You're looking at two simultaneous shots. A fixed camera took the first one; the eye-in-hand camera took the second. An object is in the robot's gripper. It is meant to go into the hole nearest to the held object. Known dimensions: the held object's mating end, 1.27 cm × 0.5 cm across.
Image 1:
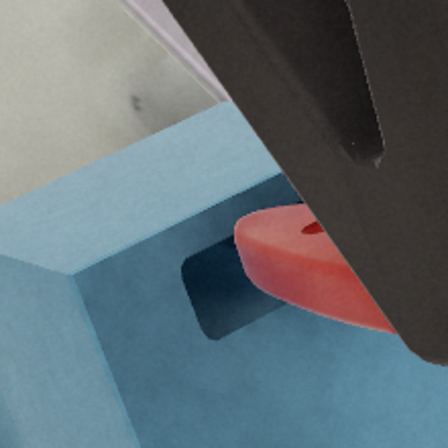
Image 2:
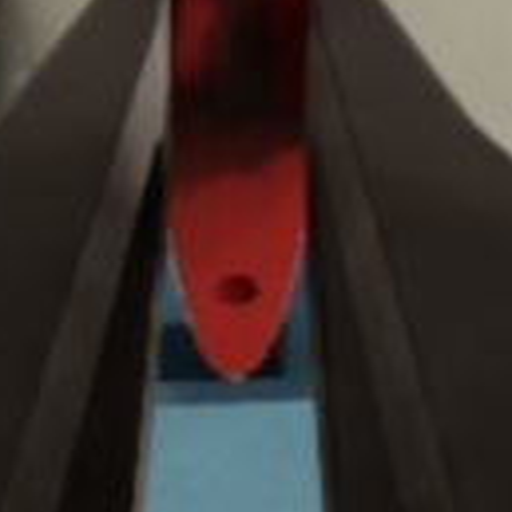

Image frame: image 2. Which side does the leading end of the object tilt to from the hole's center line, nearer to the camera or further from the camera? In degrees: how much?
further, 1 degree
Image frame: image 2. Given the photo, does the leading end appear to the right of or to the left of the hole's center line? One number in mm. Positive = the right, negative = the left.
1.8
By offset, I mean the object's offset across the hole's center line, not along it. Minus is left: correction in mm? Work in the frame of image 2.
-1.8 mm
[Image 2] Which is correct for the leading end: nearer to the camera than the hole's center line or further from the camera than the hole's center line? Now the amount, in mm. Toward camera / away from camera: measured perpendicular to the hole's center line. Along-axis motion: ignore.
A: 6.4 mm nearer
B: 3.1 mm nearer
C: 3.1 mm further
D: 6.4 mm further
B
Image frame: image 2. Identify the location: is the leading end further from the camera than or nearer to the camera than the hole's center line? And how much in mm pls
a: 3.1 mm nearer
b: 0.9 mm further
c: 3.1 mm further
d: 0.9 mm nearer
a
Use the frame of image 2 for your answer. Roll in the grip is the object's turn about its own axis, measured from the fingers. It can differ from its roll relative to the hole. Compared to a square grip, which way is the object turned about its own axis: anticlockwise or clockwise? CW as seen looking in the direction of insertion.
anticlockwise
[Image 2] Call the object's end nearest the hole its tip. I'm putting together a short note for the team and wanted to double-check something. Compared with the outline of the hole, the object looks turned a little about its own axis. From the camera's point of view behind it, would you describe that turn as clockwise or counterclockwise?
Clockwise
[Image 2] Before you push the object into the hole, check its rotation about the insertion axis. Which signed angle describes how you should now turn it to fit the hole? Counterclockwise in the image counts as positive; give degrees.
+2°
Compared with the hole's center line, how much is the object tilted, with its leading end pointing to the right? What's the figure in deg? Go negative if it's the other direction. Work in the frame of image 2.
1
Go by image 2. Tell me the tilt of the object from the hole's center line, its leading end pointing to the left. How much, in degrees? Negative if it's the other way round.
-1
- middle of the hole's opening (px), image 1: (266,266)
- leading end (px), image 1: (252,241)
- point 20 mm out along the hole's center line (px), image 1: (383,293)
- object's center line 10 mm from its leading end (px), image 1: (309,249)
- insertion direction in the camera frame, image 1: [-0.44, -0.01, 0.90]
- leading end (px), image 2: (233,361)
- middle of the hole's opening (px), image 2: (216,350)
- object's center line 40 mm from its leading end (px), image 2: (238,69)
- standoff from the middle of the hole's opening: 2.3 mm
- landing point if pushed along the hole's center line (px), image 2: (232,374)
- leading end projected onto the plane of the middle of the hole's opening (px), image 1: (240,239)
